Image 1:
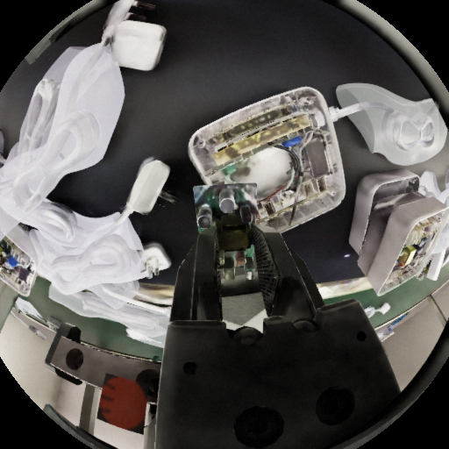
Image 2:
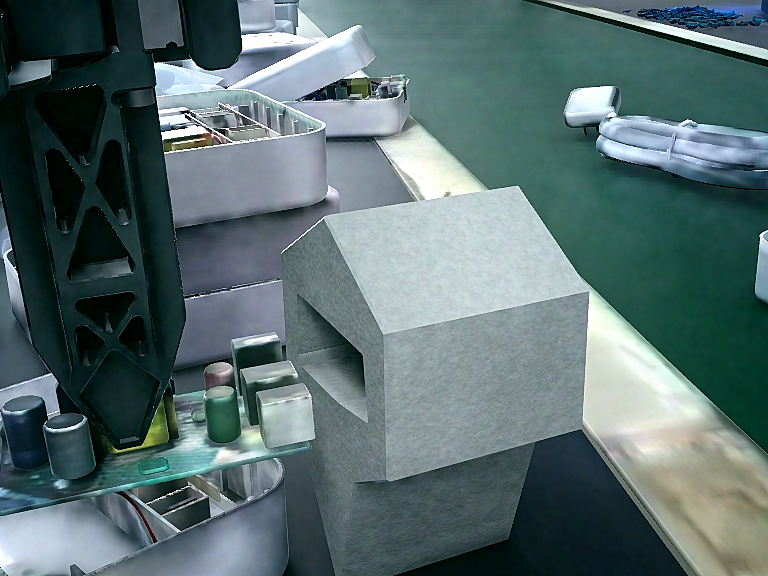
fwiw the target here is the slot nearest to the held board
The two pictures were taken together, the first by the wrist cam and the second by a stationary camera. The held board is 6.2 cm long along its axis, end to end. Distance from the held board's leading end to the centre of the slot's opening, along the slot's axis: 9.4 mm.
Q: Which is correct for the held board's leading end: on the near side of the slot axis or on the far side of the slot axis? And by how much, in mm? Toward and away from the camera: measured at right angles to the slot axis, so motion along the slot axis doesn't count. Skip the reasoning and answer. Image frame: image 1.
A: far side, 4.4 mm
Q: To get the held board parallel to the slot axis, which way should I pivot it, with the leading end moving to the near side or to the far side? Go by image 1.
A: far side
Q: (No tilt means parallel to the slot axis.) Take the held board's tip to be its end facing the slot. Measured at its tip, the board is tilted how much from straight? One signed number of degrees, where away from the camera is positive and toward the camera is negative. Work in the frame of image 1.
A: -2°
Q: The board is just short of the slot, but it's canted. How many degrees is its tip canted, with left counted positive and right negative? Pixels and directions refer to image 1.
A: +9°
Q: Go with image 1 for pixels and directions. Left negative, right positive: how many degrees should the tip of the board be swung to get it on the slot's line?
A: 9°
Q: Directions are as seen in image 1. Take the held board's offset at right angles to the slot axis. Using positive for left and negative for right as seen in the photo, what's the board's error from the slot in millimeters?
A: +3.1 mm
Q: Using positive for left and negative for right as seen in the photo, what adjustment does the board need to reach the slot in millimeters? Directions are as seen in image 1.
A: -3.1 mm
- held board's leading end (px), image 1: [229, 274]
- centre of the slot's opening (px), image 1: [236, 285]
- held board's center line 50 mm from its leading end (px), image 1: [226, 208]
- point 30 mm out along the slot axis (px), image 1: [229, 256]
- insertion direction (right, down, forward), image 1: [0.19, 0.82, 0.54]
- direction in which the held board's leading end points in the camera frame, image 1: [0.04, 0.86, 0.51]
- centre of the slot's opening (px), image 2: [329, 358]
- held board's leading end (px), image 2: [296, 389]
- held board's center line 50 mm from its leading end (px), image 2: [58, 435]
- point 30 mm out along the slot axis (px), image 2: [198, 386]
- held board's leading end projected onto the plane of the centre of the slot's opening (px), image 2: [336, 380]
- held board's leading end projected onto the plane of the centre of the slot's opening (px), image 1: [231, 282]
